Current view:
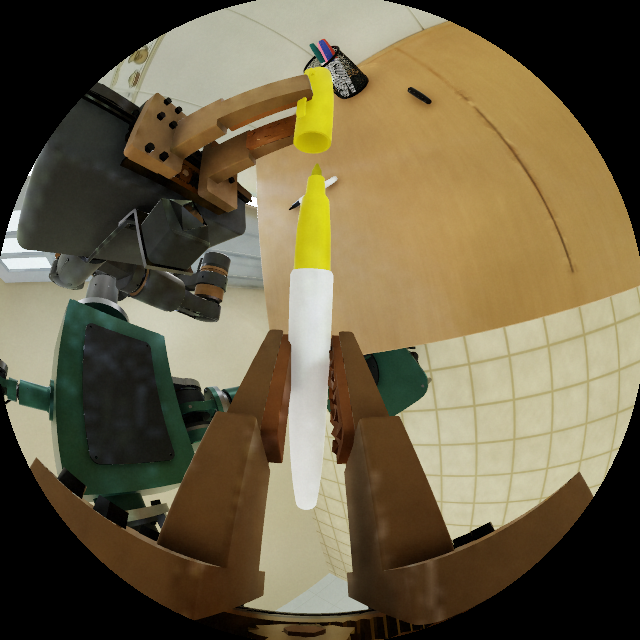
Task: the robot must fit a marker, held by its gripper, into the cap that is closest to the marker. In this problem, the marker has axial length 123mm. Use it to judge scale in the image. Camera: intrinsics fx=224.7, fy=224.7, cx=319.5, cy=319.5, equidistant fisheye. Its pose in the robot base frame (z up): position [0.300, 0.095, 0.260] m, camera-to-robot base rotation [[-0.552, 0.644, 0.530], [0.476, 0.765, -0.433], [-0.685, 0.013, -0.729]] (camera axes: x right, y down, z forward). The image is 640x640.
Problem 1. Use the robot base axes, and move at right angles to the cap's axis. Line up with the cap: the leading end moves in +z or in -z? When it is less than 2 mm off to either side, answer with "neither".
neither
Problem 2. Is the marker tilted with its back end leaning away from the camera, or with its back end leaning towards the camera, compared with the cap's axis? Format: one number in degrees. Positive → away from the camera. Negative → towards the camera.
1
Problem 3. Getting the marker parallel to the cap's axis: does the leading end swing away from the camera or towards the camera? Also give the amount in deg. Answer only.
1 deg away
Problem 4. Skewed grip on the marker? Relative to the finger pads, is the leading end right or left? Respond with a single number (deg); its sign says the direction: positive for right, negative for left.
0
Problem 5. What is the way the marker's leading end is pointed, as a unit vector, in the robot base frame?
[-0.70, -0.72, 0.01]
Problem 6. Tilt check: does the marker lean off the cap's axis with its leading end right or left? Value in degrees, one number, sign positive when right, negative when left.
-1
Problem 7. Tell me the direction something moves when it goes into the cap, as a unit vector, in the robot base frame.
[-0.69, -0.72, -0.02]
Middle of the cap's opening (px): [312, 142]
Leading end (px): [317, 164]
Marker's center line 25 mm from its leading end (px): [313, 234]
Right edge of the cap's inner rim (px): [328, 143]
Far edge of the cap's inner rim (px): [311, 152]
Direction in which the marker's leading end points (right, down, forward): [0.04, -1.00, -0.07]
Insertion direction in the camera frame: [0.05, -1.00, -0.04]
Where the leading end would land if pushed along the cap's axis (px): [319, 138]
